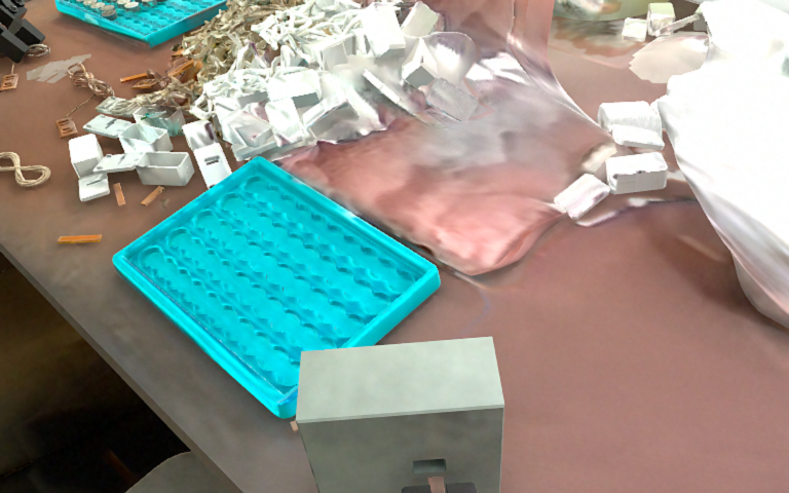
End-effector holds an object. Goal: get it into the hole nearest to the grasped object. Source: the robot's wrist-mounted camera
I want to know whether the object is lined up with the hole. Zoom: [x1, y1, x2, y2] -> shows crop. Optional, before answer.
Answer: [370, 383, 480, 493]
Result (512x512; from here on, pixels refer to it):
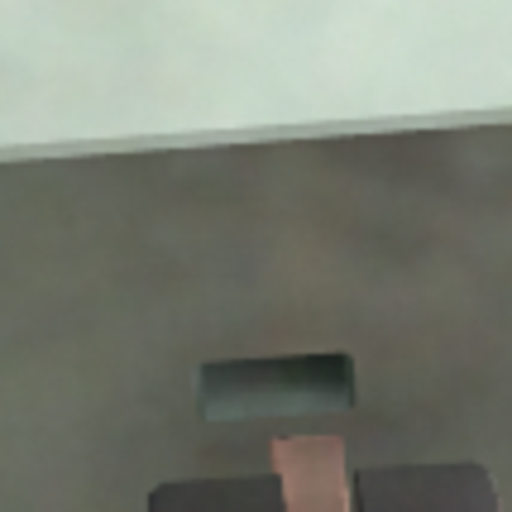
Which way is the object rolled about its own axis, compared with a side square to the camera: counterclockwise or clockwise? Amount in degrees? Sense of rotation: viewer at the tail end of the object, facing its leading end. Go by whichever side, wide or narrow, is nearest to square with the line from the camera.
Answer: Unclear from this view: probably between 6.0° clockwise and 24.0° counterclockwise. I'd look again from closer, or from another side.
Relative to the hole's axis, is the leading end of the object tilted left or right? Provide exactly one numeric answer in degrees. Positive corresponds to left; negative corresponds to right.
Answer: -0.4
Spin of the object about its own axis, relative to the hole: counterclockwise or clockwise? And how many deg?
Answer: Hard to tell from this view: somewhere between 12.0° clockwise and 18.0° counterclockwise. A closer look or another angle would help.
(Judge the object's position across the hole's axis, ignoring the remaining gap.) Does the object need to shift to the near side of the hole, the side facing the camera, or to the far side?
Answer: near
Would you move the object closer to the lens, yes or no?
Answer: Yes
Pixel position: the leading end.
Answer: [305, 440]
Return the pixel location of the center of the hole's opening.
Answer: [274, 387]
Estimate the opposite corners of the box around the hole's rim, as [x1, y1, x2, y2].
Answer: [190, 351, 356, 422]
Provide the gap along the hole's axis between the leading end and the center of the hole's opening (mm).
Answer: 1 mm
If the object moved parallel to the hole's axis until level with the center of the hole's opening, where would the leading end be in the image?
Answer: [303, 418]
